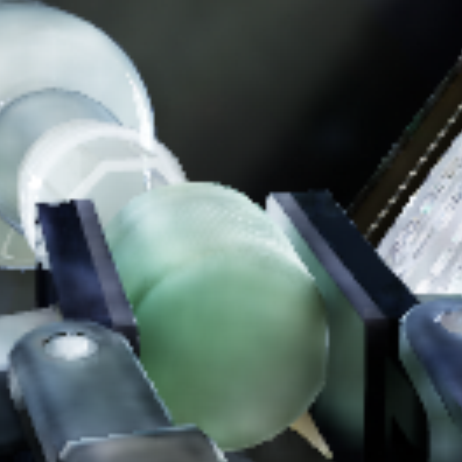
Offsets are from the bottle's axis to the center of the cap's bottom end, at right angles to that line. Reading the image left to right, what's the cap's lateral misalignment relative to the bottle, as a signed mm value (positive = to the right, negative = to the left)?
+3.5 mm
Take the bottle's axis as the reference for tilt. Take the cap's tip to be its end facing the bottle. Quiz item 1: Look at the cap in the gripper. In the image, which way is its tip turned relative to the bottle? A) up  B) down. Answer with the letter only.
A
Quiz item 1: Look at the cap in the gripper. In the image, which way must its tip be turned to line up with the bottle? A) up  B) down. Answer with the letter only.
B
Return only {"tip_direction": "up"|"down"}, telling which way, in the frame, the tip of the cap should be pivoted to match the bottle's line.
{"tip_direction": "down"}
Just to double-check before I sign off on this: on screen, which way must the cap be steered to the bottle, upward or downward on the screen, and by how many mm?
Upward, 2.6 mm
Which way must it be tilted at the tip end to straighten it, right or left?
left
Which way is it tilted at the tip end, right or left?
right
